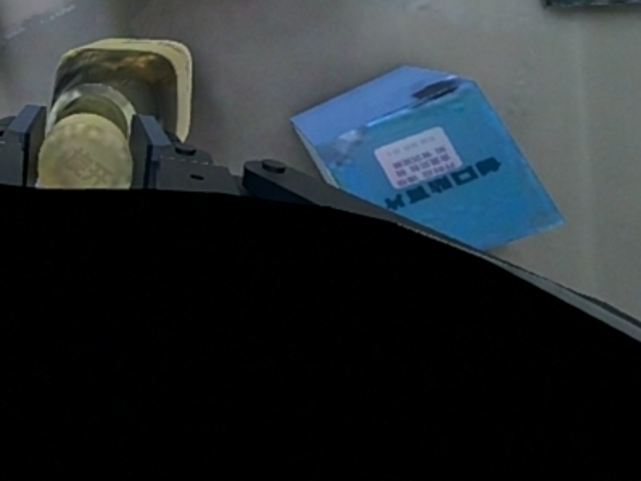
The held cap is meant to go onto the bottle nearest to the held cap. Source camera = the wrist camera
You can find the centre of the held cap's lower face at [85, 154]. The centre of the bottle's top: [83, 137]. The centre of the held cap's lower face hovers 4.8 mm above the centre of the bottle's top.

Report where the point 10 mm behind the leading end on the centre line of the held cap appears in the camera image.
[83, 165]
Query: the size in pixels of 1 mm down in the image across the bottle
2.8
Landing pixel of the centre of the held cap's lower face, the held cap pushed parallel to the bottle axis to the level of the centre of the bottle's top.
[89, 150]
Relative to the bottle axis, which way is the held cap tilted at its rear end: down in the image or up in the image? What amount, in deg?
2.7° down
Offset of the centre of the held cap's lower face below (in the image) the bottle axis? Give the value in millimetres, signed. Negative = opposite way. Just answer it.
4.4
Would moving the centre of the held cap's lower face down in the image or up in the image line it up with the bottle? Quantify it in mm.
4.4 mm up
